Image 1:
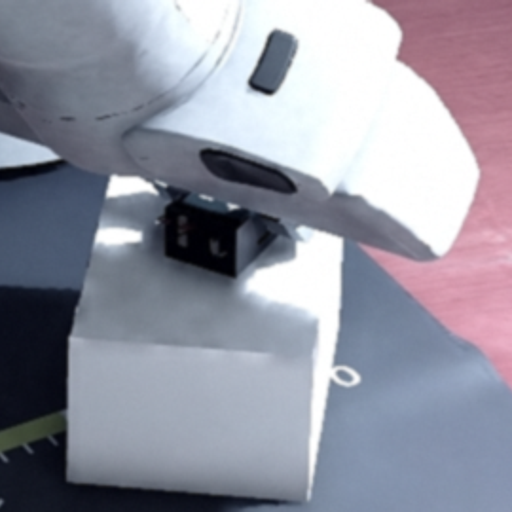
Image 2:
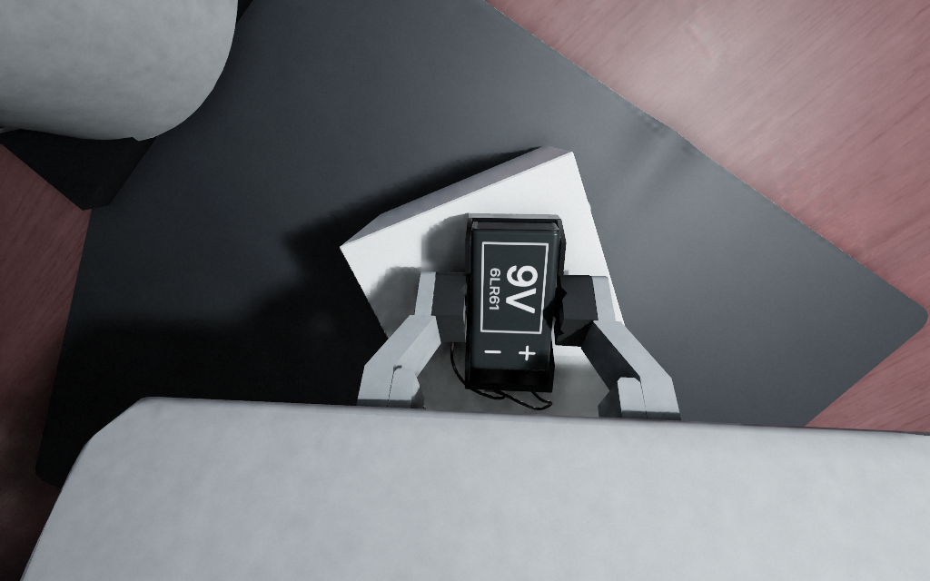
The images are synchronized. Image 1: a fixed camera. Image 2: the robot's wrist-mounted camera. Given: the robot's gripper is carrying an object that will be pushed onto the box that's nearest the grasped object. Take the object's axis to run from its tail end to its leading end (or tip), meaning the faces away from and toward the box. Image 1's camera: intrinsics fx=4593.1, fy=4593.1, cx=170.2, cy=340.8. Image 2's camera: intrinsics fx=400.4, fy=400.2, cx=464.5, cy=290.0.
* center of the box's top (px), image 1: (209, 259)
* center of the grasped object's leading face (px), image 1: (238, 230)
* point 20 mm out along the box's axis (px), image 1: (210, 212)
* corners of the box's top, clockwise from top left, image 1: (110, 166), (345, 184), (314, 358), (67, 338)
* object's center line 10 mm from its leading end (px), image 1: (238, 206)
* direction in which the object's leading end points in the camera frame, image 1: [0.00, 0.82, 0.57]
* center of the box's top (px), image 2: (504, 336)
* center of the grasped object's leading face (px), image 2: (509, 291)
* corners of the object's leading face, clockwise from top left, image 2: (469, 212), (557, 214), (545, 361), (468, 358)
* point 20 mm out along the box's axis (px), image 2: (506, 364)
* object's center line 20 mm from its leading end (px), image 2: (511, 315)
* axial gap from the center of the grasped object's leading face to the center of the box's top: 1.9 mm
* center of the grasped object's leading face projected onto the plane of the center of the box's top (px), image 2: (509, 289)
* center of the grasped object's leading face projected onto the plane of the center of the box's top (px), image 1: (238, 234)

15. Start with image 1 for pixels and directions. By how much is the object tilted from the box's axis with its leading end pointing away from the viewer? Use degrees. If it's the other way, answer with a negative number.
-1

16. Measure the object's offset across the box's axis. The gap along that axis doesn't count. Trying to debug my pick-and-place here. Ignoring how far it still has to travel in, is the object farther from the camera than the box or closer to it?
Farther

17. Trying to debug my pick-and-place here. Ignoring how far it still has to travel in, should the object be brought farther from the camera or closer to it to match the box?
Closer
